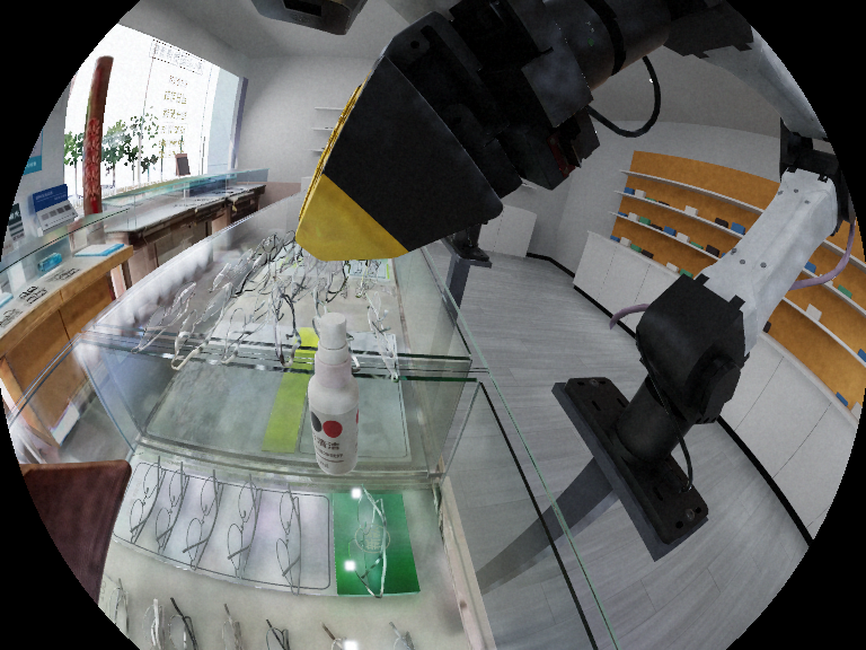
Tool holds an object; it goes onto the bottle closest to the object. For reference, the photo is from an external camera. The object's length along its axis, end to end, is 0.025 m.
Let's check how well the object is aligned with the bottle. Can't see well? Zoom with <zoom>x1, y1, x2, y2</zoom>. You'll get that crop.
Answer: <zoom>250, 240, 370, 360</zoom>
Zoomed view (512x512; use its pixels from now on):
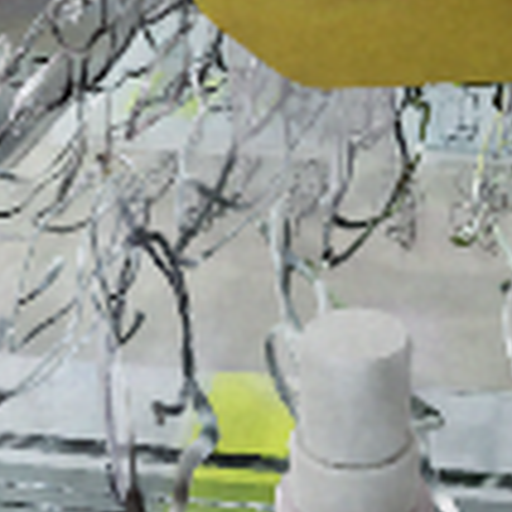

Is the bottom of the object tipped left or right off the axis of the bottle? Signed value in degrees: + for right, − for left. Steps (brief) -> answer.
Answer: Bottom at (316, 176)
10 mm back along its center line: (311, 87)
If it were straight, that would be at (320, 83)
The difference has a component of 8.8 px left
At about 9.98 px/mm, that's 8.8 / 9.98 = 0.9 mm
Its top leans asin(0.9 / 10) = 5° that way, so its bottom points right
=> +5

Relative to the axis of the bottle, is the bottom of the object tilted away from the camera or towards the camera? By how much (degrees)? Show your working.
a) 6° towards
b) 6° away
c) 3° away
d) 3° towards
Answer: If it were straight, the object would be seen about 67° from end-on
It's seen about 61° from end-on
Its top leans 67 - 61 = 6° towards the camera, so its bottom points away from the camera
=> b

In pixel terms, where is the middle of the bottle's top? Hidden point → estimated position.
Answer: (355, 333)

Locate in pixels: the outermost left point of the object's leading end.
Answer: (238, 180)

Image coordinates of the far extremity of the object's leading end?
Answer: (318, 138)

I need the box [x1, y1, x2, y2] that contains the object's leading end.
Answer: [238, 138, 395, 218]

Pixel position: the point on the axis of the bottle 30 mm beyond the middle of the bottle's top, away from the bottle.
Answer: (368, 67)

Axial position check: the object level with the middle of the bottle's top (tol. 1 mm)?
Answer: no

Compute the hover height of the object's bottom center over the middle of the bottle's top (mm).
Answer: 18.1

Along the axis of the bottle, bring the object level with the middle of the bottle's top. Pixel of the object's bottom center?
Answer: (313, 332)
